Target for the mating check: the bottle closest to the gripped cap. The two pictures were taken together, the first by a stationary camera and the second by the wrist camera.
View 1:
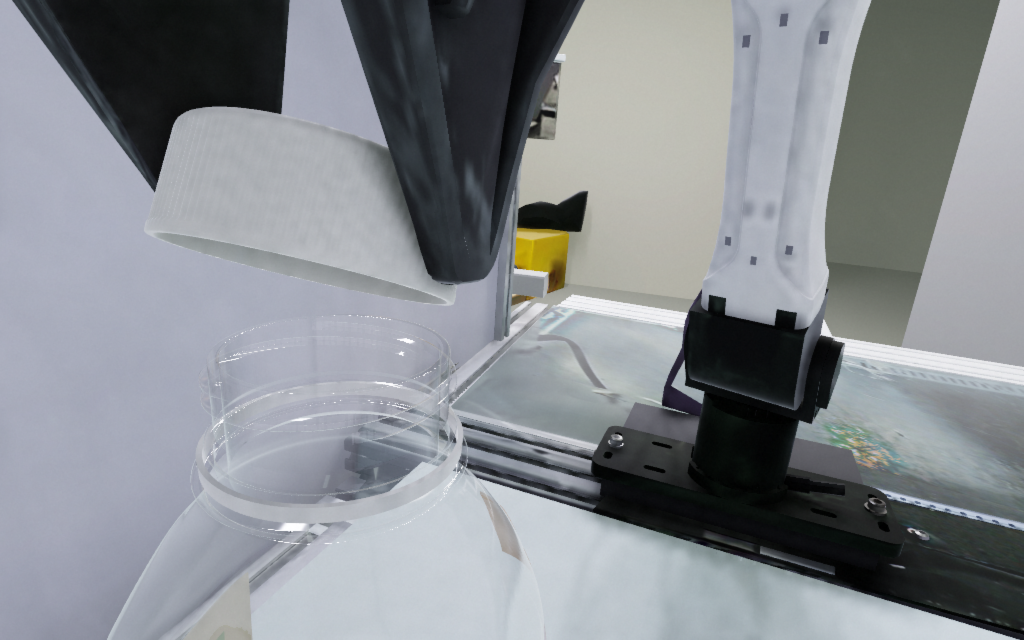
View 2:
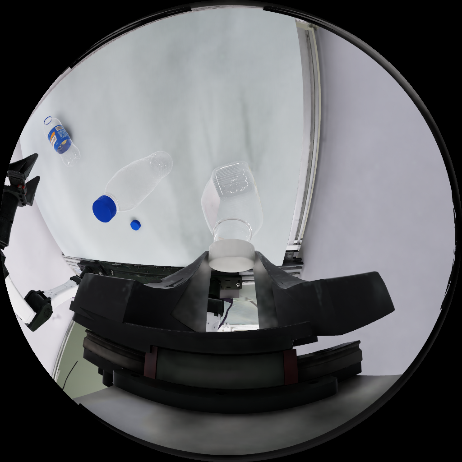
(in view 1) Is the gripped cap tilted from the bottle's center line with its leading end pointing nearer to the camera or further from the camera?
Nearer
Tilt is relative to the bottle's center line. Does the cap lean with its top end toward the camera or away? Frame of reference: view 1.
away
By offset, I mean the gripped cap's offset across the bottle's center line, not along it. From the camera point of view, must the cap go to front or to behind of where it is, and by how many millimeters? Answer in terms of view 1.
To behind, 3.5 mm
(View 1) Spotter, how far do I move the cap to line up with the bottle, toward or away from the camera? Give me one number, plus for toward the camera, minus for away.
-3.5 mm
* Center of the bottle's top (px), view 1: (335, 346)
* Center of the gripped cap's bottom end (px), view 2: (231, 249)
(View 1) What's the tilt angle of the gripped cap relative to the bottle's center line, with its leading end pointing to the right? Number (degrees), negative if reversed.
-14
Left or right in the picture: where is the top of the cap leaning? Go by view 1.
Right
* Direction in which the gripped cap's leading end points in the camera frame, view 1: [-0.21, 0.98, -0.06]
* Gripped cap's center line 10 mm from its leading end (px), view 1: (327, 208)
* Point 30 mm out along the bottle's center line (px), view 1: (330, 154)
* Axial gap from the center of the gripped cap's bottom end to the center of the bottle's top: 12.9 mm
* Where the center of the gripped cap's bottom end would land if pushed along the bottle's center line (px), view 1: (315, 355)
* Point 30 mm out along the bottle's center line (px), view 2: (231, 266)
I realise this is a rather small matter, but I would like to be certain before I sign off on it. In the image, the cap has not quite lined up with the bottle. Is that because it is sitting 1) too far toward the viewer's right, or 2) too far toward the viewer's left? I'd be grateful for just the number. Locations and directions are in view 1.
2
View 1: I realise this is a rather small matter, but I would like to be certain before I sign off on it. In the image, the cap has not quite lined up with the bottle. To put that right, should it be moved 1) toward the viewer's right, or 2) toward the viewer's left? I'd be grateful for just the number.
1
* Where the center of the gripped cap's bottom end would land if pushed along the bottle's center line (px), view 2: (232, 241)
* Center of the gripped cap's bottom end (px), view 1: (312, 273)
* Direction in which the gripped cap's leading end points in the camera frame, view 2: [0.01, -0.85, 0.53]
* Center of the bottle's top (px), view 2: (232, 244)
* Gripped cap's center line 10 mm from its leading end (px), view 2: (231, 259)
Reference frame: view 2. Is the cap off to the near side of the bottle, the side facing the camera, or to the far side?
near
